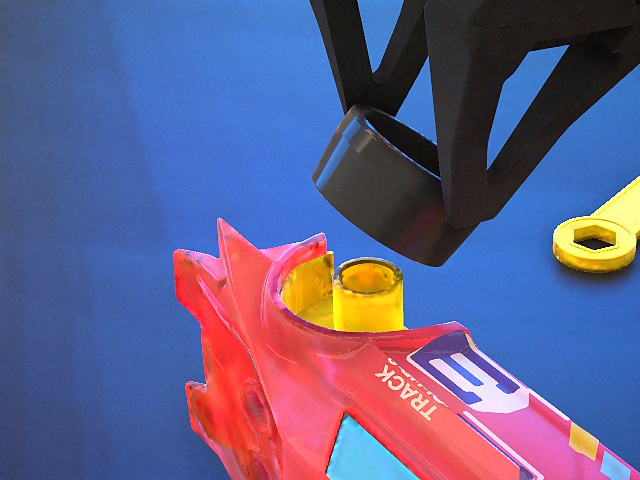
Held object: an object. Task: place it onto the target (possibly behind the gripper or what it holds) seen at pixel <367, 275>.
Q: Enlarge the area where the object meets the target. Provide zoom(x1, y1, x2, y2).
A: zoom(270, 160, 470, 360)
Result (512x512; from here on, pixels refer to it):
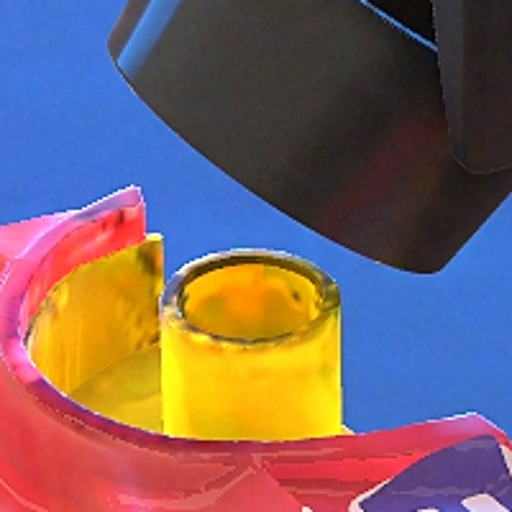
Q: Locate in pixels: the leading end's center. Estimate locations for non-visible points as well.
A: (276, 151)
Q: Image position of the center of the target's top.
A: (249, 296)
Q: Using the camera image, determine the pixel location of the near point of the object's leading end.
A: (305, 228)
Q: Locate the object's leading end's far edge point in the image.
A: (249, 82)
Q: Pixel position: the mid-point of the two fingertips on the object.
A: (379, 28)
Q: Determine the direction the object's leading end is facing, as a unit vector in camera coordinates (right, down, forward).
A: [-0.55, 0.80, 0.26]
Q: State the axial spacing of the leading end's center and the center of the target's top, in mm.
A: 18 mm
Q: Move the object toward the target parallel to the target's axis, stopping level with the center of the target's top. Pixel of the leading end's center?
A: (278, 288)
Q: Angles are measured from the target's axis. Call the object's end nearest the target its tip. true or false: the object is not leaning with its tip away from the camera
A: true
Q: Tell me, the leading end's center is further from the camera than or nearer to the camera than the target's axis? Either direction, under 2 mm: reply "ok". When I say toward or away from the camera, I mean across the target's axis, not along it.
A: ok
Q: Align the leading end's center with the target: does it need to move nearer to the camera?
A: Yes
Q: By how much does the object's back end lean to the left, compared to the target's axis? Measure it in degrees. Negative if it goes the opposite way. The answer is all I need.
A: -35
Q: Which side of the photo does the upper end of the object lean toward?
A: The right.
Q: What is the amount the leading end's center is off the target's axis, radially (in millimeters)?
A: 3 mm
